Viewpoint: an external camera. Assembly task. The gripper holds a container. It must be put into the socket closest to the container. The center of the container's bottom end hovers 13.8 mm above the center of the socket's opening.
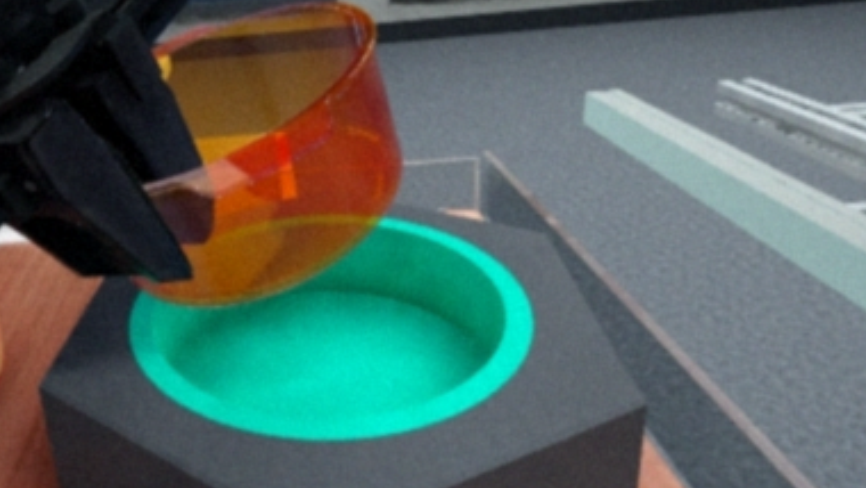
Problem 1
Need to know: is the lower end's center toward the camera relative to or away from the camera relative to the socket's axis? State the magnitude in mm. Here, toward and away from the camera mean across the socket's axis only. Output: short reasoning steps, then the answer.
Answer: Lower end at x=262, y=208, socket at x=322, y=298
Gap along the axis ≈ 13.8 mm
Pushed straight in, it lands at x=266, y=253
Its miss has a component of 47.3 px away from the camera
Scale that way ≈ 1.96 px/mm
Offset = 47.3 / 1.96 = 24.1 mm
So: away, 24.1 mm
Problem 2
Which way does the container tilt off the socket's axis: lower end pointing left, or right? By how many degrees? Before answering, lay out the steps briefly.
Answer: Lower end at x=262, y=208
30 mm back along its center line: x=218, y=116
If it were straight, that would be at x=253, y=101
The difference has a component of 35.3 px left
At about 3.91 px/mm, that's 35.3 / 3.91 = 9.0 mm
Its top leans asin(9.0 / 30) = 17° that way, so its lower end points right
So: right, 17 deg
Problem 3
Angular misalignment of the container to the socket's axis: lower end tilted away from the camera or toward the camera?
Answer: away
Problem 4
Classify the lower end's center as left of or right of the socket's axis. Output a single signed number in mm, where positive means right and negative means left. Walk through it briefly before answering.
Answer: Lower end at x=262, y=208, socket at x=322, y=298
Gap along the axis ≈ 13.8 mm
Pushed straight in, it lands at x=266, y=253
Its miss has a component of 51.9 px left
Scale that way ≈ 3.88 px/mm
Offset = 51.9 / 3.88 = 13.4 mm
So: -13.4
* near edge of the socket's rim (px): x=339, y=419
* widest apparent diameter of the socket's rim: 354 px
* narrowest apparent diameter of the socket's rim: 195 px
